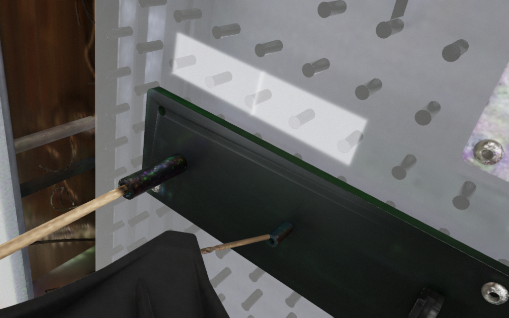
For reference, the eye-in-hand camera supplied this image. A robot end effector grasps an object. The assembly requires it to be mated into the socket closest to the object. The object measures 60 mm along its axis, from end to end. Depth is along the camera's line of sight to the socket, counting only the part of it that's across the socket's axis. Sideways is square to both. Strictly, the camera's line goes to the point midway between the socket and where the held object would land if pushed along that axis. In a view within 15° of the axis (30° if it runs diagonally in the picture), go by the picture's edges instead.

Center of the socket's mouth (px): (270, 241)
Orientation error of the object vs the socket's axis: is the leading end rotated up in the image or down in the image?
Down
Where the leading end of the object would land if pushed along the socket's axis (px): (270, 234)
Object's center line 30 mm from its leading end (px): (217, 248)
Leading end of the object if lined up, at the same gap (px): (268, 243)
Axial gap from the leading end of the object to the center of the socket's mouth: 1.8 mm
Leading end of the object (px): (268, 236)
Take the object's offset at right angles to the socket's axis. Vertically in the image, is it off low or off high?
High
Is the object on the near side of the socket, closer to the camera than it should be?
Yes
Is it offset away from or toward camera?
Toward
